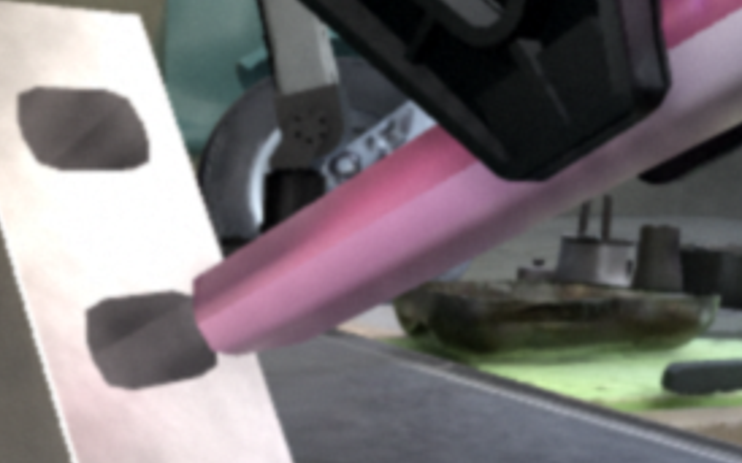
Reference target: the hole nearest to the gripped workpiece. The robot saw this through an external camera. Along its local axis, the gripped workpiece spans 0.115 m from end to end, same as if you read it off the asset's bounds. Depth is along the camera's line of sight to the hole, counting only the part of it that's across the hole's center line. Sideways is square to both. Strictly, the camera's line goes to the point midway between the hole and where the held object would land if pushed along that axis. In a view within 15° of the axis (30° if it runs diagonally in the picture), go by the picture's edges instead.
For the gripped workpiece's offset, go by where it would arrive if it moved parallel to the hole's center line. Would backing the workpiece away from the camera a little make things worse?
Yes
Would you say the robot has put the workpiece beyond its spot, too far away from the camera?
Yes
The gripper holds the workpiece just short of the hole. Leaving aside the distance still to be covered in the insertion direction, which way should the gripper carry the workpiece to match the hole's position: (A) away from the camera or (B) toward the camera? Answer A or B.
B
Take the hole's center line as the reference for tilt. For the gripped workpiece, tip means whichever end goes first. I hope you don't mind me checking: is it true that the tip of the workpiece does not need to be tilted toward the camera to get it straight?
No
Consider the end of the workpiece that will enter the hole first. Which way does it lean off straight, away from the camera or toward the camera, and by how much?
Away from the camera, 4°
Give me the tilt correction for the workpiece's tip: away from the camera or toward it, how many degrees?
Toward the camera, 4°
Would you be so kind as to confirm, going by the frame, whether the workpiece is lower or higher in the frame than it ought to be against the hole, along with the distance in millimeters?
Lower, 2.9 mm
